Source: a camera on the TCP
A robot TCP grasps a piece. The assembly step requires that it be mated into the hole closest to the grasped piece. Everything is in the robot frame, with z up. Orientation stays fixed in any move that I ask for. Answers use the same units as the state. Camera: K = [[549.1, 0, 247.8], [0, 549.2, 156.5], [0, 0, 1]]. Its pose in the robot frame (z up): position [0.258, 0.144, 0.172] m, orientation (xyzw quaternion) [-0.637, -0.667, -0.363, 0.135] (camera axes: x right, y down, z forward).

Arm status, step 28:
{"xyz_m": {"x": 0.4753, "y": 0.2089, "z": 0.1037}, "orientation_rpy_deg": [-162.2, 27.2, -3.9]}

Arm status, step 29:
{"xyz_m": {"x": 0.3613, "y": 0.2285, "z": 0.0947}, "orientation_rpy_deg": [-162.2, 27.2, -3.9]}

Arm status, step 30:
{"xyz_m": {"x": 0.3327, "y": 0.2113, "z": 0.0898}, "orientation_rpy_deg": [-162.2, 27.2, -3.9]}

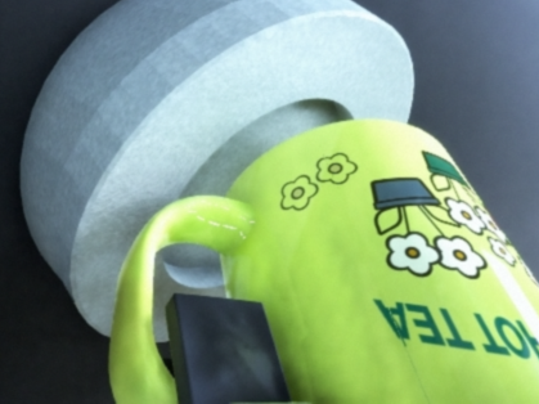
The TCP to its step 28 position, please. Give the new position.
{"x": 0.4753, "y": 0.2089, "z": 0.1037}
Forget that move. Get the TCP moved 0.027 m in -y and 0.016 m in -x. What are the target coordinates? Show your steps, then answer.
Now at {"x": 0.3327, "y": 0.2113, "z": 0.0898}
Move by {"x": -0.0160, "y": -0.0270, "z": 0.0000}
x: 0.3327 - 0.0160 = 0.3167
y: 0.2113 - 0.0270 = 0.1843
z: 0.0898 + 0.0000 = 0.0898
Answer: {"x": 0.3167, "y": 0.1843, "z": 0.0898}
